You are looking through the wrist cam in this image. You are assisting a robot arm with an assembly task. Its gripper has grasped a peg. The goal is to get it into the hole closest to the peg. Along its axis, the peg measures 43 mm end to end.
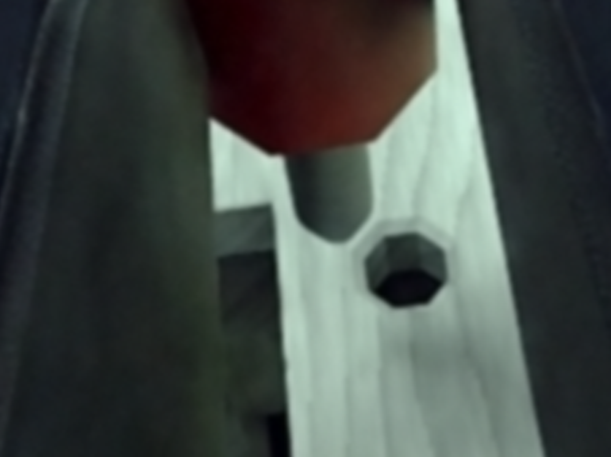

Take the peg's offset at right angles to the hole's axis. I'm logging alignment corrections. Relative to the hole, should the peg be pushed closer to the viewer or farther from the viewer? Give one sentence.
It should be pushed farther from the viewer.
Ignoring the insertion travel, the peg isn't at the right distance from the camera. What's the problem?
It's too close to the camera.
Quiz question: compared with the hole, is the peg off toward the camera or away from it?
Toward it
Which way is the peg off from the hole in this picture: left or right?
left
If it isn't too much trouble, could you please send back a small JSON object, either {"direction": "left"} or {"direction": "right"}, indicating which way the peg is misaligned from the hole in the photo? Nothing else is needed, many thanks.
{"direction": "left"}
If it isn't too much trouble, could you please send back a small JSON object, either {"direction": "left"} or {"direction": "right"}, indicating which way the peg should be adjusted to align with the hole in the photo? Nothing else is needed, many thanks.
{"direction": "right"}
